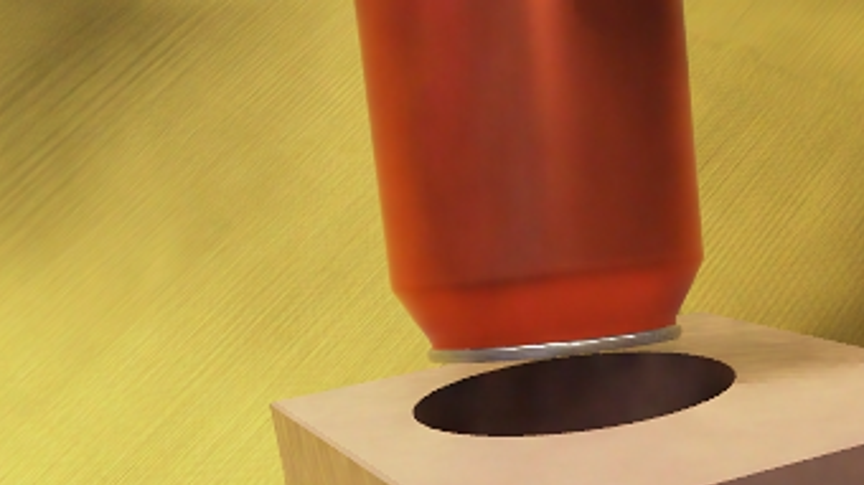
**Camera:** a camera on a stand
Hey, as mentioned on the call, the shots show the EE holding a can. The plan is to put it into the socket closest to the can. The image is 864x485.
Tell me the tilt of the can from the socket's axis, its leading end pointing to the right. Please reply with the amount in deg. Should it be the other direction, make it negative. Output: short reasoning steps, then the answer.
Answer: Leading end at (555, 348)
50 mm back along its center line: (529, 105)
If it were straight, that would be at (525, 105)
The difference has a component of 4.1 px to the right
At about 4.91 px/mm, that's 4.1 / 4.91 = 0.8 mm
Its tail end leans asin(0.8 / 50) = 1° that way, so its leading end points to the left
Final answer: -1
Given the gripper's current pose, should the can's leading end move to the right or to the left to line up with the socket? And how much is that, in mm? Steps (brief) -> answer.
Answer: Leading end at (555, 348), socket at (573, 390)
Gap along the axis ≈ 9.8 mm
Pushed straight in, it lands at (560, 393)
Its miss has a component of 13.2 px to the left
Scale that way ≈ 4.63 px/mm
Offset = 13.2 / 4.63 = 2.9 mm
Final answer: 2.9 mm right
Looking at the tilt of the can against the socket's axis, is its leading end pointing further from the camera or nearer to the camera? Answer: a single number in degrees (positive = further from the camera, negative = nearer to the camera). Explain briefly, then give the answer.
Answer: If it were straight, the can would be seen about 78° from end-on
It's seen about 87° from end-on
Its tail end leans 87 - 78 = 9° further from the camera, so its leading end points nearer to the camera
Final answer: -9
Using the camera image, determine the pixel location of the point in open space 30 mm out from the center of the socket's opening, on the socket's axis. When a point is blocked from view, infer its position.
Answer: (557, 250)
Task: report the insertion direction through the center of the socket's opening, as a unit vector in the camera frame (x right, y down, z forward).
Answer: [0.11, 0.93, 0.34]
